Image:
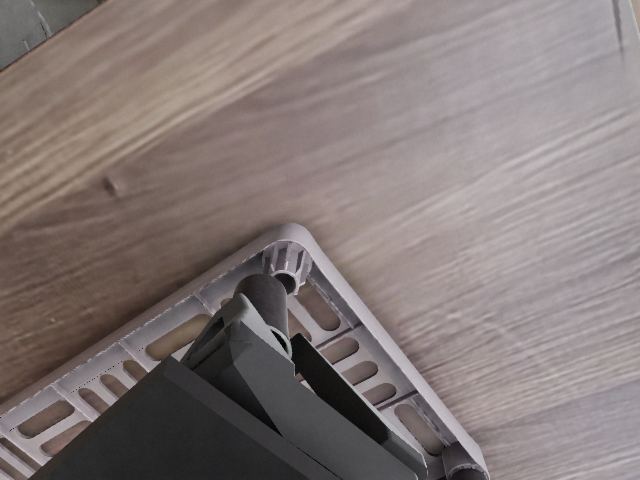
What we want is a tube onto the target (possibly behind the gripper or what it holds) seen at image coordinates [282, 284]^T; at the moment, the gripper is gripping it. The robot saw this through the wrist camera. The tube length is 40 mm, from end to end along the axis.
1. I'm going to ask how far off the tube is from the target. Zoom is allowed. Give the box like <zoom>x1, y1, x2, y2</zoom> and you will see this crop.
<zoom>210, 240, 340, 370</zoom>
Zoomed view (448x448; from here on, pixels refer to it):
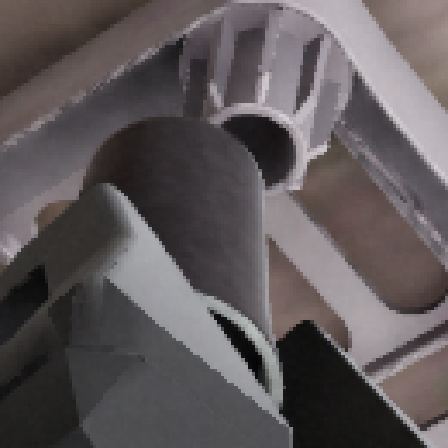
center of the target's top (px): (251, 154)
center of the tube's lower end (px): (174, 186)
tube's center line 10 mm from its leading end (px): (169, 232)
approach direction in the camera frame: [0.05, -0.45, 0.89]
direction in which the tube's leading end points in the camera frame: [-0.04, -0.46, 0.89]
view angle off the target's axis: 32°
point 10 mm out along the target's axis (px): (242, 197)
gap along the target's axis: 5 mm
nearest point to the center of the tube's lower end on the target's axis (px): (246, 175)
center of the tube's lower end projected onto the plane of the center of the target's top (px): (180, 166)

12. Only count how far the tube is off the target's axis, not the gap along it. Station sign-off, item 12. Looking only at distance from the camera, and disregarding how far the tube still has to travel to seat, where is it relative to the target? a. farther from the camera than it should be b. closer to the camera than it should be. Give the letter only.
a

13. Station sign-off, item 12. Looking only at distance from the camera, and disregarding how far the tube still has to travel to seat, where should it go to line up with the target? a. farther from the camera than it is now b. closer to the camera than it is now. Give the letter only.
b

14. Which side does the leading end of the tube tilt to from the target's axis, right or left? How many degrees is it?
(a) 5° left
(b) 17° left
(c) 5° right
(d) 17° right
a

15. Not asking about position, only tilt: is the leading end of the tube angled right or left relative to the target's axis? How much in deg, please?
5° left
